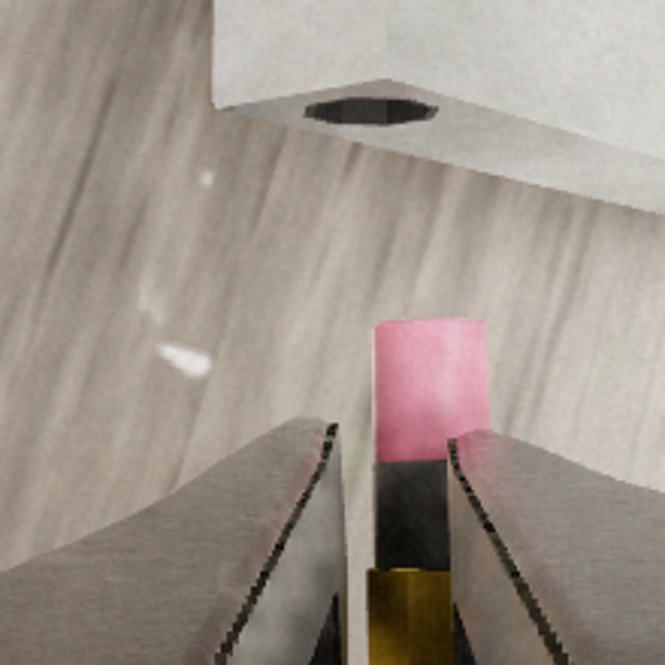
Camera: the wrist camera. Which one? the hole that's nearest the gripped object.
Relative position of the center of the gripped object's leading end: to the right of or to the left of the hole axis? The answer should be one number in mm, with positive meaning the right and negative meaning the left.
3.9

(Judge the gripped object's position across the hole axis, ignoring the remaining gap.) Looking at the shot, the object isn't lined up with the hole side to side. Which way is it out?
Right

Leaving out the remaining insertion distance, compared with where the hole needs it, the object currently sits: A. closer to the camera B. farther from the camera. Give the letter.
A
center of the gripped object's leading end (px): (428, 323)
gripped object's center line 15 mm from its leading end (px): (433, 549)
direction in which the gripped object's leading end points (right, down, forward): [-0.03, -0.98, 0.17]
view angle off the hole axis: 78 degrees
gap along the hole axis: 16.3 mm
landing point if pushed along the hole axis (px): (425, 87)
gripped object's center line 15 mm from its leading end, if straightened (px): (430, 549)
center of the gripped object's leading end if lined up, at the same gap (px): (371, 332)
